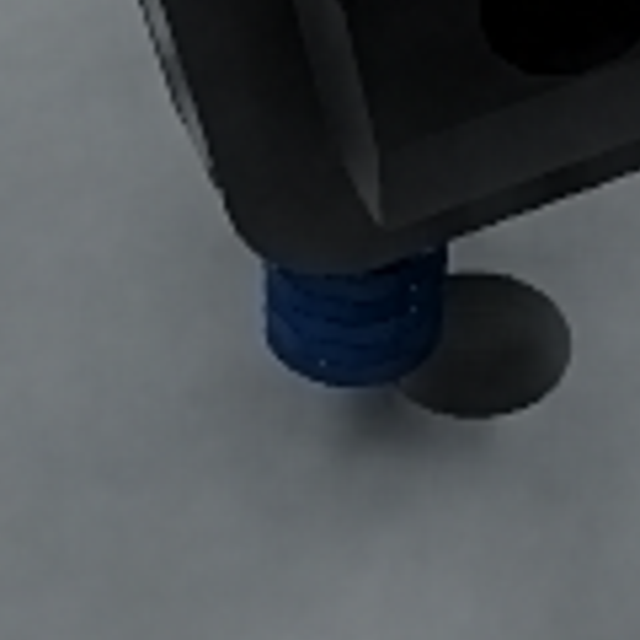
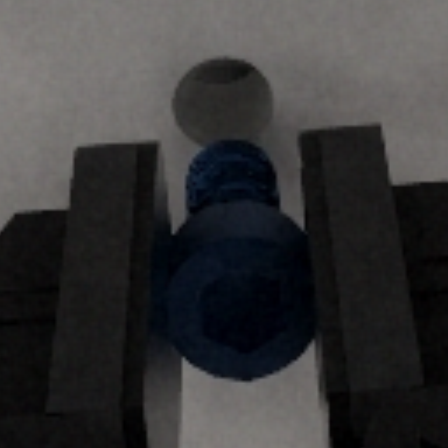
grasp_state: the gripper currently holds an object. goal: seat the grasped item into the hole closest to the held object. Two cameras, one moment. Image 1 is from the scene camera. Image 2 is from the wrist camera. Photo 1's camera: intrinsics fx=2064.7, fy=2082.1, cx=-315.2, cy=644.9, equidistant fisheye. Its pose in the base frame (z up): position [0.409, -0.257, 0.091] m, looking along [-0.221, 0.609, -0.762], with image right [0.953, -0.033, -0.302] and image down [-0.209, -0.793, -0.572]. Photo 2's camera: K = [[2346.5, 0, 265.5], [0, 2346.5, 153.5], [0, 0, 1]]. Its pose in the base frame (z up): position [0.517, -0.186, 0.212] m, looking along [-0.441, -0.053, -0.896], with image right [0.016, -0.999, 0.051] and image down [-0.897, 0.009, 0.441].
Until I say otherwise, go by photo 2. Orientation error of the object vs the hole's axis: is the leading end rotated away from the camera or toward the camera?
away

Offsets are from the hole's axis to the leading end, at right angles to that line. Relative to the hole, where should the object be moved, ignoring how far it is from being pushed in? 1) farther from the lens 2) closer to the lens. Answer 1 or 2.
2

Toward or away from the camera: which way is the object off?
Away from the camera
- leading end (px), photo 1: [353, 324]
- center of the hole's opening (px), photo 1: [474, 341]
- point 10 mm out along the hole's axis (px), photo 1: [468, 180]
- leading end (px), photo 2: [231, 179]
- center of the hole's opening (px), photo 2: [223, 104]
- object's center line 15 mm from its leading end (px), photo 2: [236, 244]
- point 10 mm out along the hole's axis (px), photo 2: [227, 153]
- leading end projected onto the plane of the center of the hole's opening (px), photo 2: [229, 162]
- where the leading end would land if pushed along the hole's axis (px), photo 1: [358, 376]

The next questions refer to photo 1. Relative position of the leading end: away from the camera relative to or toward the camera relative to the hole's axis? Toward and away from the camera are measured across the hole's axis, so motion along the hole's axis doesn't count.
toward

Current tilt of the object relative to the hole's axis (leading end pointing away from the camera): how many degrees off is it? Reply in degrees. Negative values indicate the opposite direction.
-1.5
